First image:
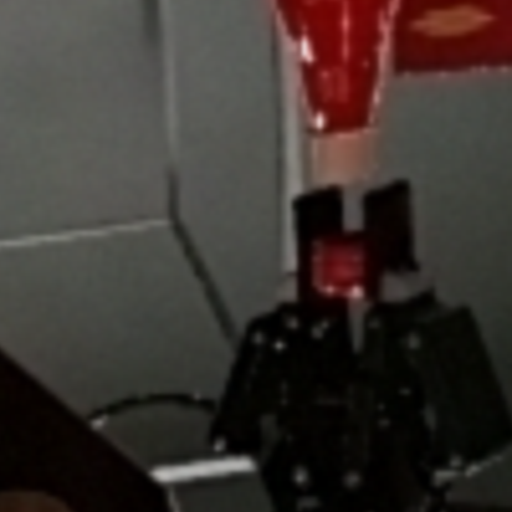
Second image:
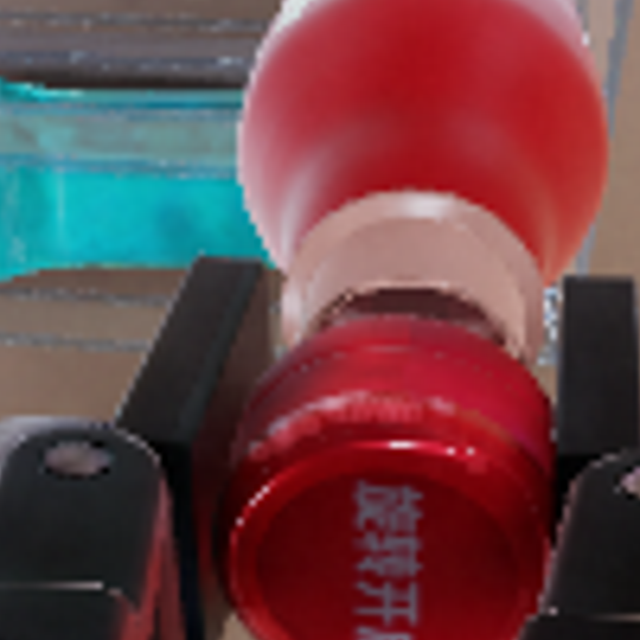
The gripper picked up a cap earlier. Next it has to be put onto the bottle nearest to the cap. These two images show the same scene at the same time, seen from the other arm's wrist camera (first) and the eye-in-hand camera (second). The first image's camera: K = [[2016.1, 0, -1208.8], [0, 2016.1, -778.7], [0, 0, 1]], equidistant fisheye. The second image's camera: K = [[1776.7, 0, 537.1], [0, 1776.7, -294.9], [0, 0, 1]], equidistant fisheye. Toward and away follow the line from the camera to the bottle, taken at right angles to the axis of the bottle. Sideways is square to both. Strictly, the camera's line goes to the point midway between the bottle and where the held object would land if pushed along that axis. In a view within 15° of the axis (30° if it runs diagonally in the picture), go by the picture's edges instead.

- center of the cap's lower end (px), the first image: (352, 237)
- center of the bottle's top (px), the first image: (344, 177)
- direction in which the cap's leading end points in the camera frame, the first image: [0.02, -0.92, 0.38]
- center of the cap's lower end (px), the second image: (402, 454)
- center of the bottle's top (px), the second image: (408, 385)
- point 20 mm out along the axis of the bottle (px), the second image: (401, 481)
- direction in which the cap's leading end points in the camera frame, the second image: [-0.01, -0.12, 0.99]
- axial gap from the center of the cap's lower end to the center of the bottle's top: 23.0 mm
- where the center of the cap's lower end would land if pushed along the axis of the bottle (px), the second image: (410, 345)
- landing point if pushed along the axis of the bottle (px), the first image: (351, 174)
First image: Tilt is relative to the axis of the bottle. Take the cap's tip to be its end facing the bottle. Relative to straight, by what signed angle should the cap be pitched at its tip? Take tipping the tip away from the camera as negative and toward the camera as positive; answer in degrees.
+3°
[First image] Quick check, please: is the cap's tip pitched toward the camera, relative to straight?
No
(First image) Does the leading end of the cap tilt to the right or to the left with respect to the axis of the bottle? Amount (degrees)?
0°
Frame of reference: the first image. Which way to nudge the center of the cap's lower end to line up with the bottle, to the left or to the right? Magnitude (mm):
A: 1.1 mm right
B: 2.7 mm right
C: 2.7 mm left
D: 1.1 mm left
C
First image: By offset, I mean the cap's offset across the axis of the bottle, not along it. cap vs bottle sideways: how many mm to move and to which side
2.7 mm, left
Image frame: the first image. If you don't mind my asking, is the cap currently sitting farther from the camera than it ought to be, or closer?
farther
